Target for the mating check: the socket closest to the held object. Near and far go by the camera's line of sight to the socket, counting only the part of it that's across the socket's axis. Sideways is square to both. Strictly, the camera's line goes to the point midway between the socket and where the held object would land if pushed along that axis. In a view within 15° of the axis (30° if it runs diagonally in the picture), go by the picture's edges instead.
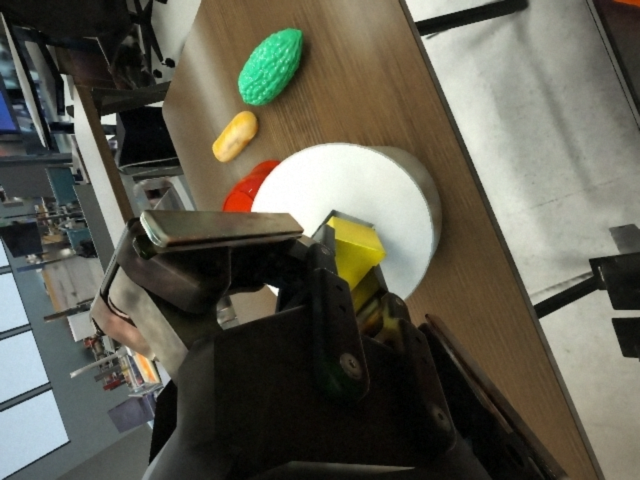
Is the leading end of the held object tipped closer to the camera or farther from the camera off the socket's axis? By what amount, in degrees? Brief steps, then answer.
Leading end at x=334, y=245
20 mm back along its center line: x=335, y=258
If it were straight, that would be at x=329, y=254
The difference has a component of 1.3 px farther from the camera
At about 1.61 px/mm, that's 1.3 / 1.61 = 0.8 mm
Its rear end leans asin(0.8 / 20) = 2° that way, so its leading end points closer to the camera
So: Closer, 2°

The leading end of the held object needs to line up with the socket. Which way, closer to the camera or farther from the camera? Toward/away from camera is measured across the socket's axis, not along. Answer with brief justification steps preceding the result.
Leading end at x=334, y=245, socket at x=335, y=240
Gap along the axis ≈ 6.2 mm
Pushed straight in, it lands at x=335, y=243
Its miss has a component of 1.8 px farther from the camera
Scale that way ≈ 1.43 px/mm
Offset = 1.8 / 1.43 = 1.3 mm
So: Closer

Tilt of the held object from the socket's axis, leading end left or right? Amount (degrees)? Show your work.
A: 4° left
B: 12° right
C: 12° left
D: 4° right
Leading end at x=334, y=245
20 mm back along its center line: x=335, y=258
If it were straight, that would be at x=329, y=254
The difference has a component of 7.0 px right
At about 1.72 px/mm, that's 7.0 / 1.72 = 4.1 mm
Its rear end leans asin(4.1 / 20) = 12° that way, so its leading end points left
So: C

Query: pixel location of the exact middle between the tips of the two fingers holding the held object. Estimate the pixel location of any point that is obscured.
x=341, y=254

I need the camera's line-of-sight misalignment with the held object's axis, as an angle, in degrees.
23°

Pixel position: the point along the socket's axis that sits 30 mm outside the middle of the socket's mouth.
x=328, y=253

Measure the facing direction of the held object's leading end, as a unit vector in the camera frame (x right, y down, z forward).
[0.03, -0.37, 0.93]

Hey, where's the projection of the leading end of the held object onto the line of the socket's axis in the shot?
x=334, y=242
